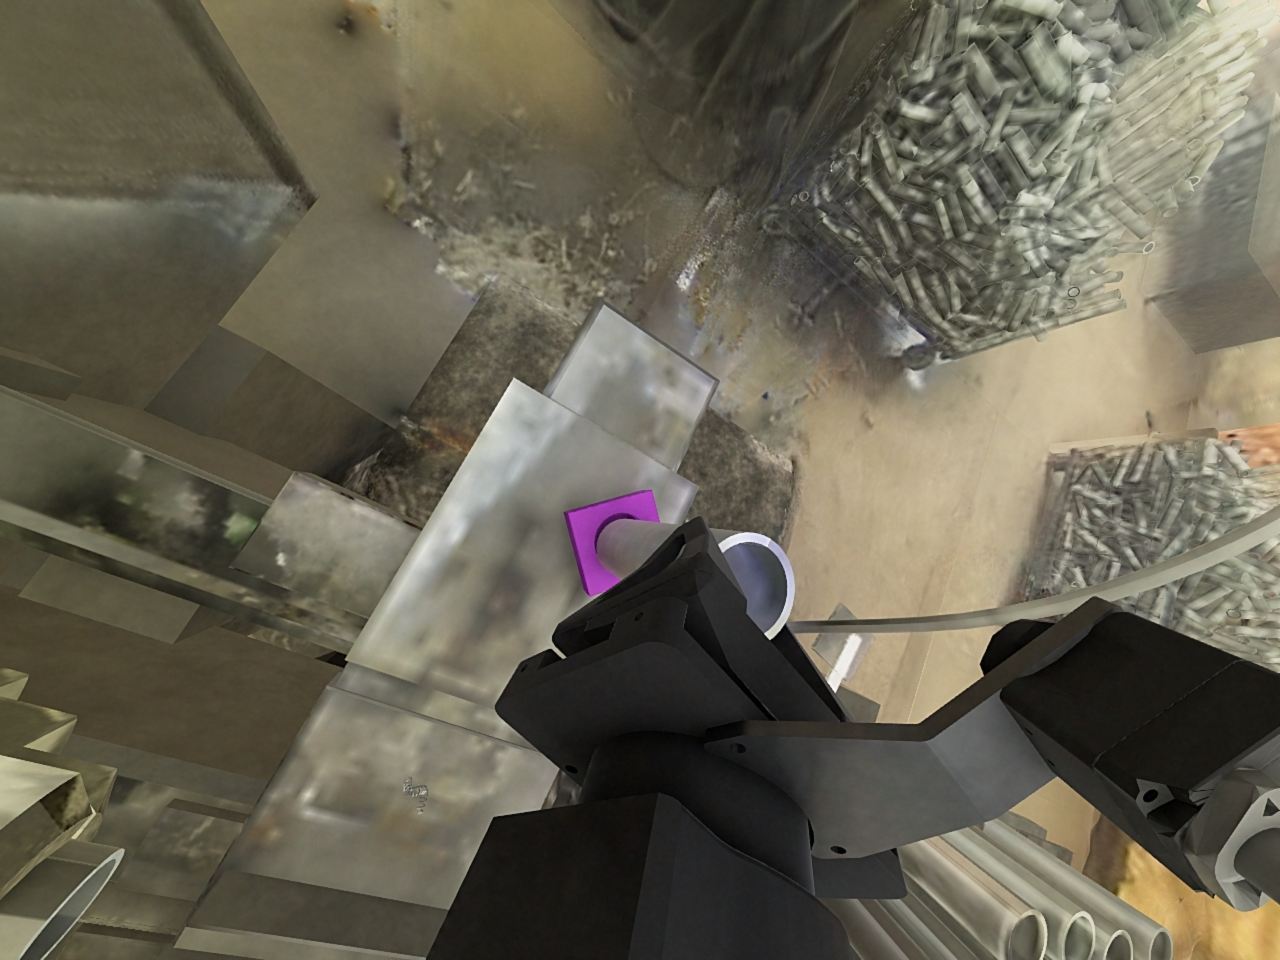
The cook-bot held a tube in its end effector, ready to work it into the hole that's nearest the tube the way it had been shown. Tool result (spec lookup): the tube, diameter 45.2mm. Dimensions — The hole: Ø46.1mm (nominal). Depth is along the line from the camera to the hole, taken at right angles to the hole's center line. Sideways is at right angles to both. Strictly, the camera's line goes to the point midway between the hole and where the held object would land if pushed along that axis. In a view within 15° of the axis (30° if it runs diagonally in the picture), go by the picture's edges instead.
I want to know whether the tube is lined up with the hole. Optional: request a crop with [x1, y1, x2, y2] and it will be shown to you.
[540, 500, 670, 630]
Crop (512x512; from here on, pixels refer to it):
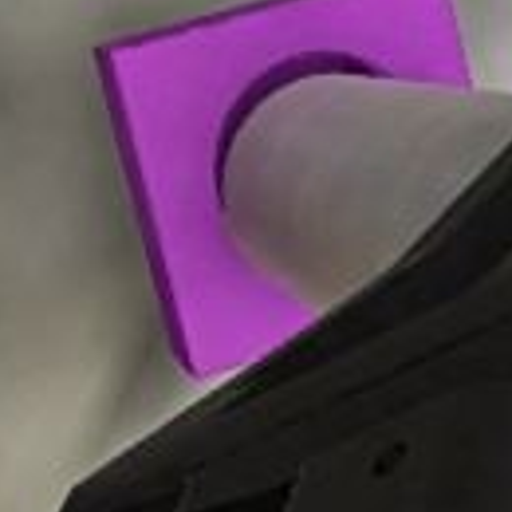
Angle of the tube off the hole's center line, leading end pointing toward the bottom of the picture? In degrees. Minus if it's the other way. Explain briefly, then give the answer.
Leading end at (332, 186)
50 mm back along its center line: (418, 216)
If it were straight, that would be at (415, 221)
The difference has a component of 5.8 px toward the top of the picture
At about 5.91 px/mm, that's 5.8 / 5.91 = 1.0 mm
Its tail end leans asin(1.0 / 50) = 1° that way, so its leading end points toward the bottom of the picture
Answer: 1
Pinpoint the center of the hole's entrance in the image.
(325, 163)
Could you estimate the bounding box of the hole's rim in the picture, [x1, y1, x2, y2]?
[214, 50, 430, 277]
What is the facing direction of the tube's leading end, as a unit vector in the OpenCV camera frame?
[-0.33, 0.06, 0.94]
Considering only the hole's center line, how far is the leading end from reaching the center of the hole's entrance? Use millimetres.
Can't tell exactly from this far: about 0 to 30 mm. A closer look would settle it.
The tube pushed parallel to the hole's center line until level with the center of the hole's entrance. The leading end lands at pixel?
(327, 184)
